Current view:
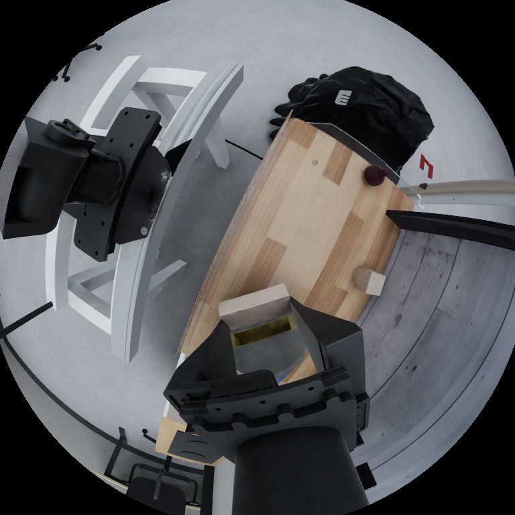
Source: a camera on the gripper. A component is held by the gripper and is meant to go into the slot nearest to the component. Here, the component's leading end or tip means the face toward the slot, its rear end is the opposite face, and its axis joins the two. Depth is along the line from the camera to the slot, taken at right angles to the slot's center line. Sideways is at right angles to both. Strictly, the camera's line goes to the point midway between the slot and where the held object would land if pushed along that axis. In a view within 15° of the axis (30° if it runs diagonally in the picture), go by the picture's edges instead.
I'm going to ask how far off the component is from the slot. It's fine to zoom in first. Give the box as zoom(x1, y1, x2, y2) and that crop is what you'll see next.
zoom(200, 280, 320, 400)
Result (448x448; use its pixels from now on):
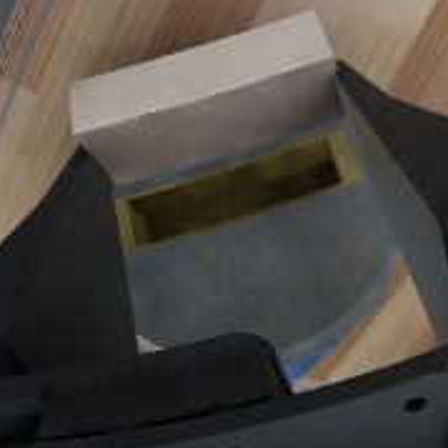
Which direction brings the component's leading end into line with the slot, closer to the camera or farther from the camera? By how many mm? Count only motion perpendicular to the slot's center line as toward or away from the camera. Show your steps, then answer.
Leading end at [224, 132], slot at [232, 193]
Gap along the axis ≈ 26.8 mm
Pushed straight in, it lands at [244, 171]
Its miss has a component of 13.5 px farther from the camera
Scale that way ≈ 3.23 px/mm
Offset = 13.5 / 3.23 = 4.2 mm
Answer: 4.2 mm closer
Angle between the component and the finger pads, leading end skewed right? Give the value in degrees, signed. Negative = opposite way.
-2
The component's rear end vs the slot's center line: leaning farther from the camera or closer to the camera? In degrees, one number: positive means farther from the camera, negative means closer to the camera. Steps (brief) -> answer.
If it were straight, the component would be seen about 28° from end-on
It's seen about 31° from end-on
Its rear end leans 31 - 28 = 3° farther from the camera, so its leading end points closer to the camera
Answer: 3
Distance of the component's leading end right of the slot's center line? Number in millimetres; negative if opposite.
6.0
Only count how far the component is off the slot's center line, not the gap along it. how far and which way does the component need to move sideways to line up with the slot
6.0 mm left
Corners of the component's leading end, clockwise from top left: [109, 141], [330, 74], [347, 119], [115, 188]
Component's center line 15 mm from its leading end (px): [210, 102]
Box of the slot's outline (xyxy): [126, 136, 344, 247]
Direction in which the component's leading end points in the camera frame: [0.23, 0.71, 0.67]
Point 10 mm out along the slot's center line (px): [225, 181]
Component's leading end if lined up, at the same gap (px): [210, 157]
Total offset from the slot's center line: 7.3 mm
